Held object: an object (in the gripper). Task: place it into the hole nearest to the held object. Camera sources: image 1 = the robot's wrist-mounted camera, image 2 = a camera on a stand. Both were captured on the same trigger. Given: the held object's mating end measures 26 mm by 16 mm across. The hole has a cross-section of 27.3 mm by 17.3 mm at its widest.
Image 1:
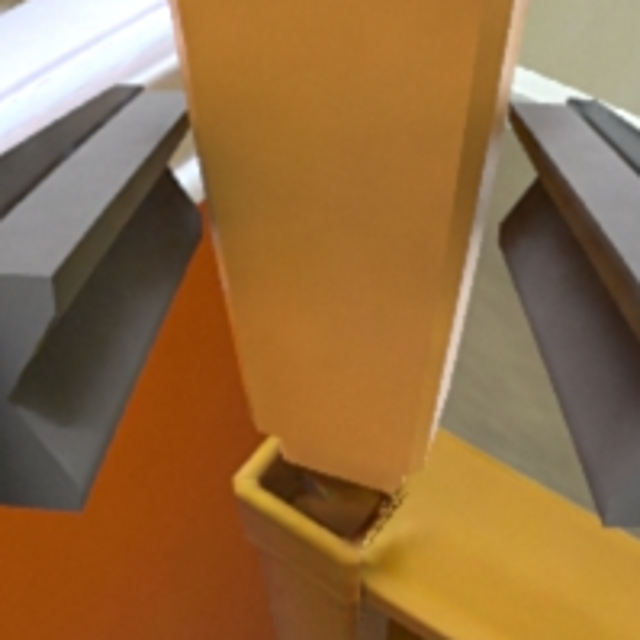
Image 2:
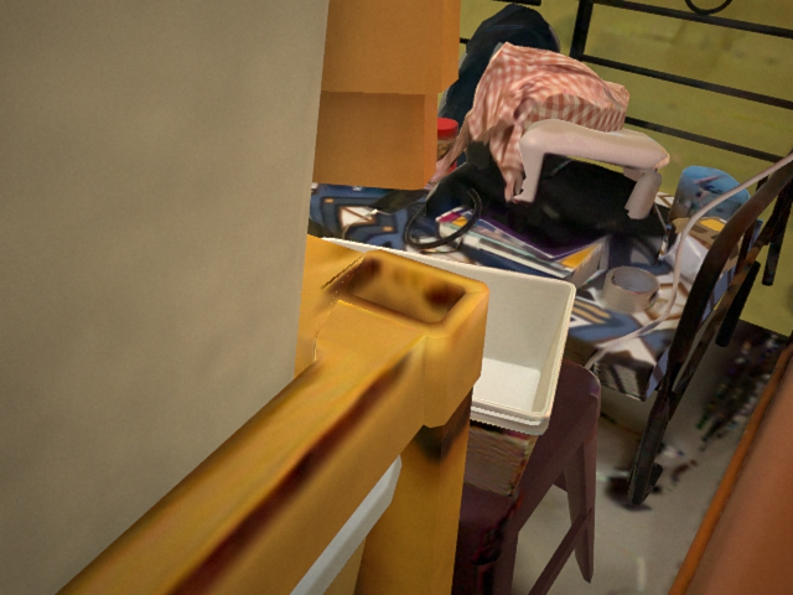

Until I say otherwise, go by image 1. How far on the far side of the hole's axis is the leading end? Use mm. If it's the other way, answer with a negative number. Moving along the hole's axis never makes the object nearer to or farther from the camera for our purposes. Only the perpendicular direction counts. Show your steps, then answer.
Image 1: leading end at (349, 442), hole at (320, 486)
Image 2: leading end at (373, 175), hole at (404, 289)
Let g be the gap along the axis, d the offset away from image 1's camera, and s the offset to the right in image 1
s ≈ 6.8 mm
In image 1 it looks 8.7 mm out along the axis: 0.45 g + 0.89 d - 0.03 s = 8.7
In image 2 it looks 25.4 mm out along the axis: 0.82 g - 0.56 d - 0.06 s = 25.4
Solving: g = 28.5 mm, d = -4.4 mm
Answer: -4.4
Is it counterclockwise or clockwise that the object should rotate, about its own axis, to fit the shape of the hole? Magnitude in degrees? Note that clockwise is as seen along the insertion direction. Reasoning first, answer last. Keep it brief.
Across its leading end, its midline runs from (290, 424) to (410, 460)
Matched to the hole, that would run from (299, 410) to (402, 476)
So it's rolled about 17° counterclockwise
Answer: 17° clockwise
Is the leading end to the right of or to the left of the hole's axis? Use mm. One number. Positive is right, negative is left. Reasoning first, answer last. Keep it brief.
Leading end at (349, 442), hole at (320, 486)
Gap along the axis ≈ 28.3 mm
Pushed straight in, it lands at (349, 502)
Its miss has a component of 29.0 px right
Scale that way ≈ 4.28 px/mm
Offset = 29.0 / 4.28 = 6.8 mm
Answer: +6.8
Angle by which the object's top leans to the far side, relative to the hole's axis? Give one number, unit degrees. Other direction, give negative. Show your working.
If it were straight, the object would be seen about 30° from end-on
It's seen about 23° from end-on
Its top leans 30 - 23 = 7° to the near side, so its leading end points to the far side
Answer: -7
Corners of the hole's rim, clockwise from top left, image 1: (295, 432), (388, 489), (346, 544), (252, 483)
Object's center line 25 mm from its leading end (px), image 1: (350, 390)
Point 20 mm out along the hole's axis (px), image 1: (317, 444)
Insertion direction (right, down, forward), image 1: [0.00, 0.63, 0.77]
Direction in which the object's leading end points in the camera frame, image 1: [-0.01, 0.53, 0.85]
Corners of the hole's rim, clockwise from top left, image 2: (338, 290), (377, 258), (470, 289), (436, 326)
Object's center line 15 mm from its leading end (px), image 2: (371, 106)
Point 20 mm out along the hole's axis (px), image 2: (405, 216)
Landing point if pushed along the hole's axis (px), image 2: (376, 281)
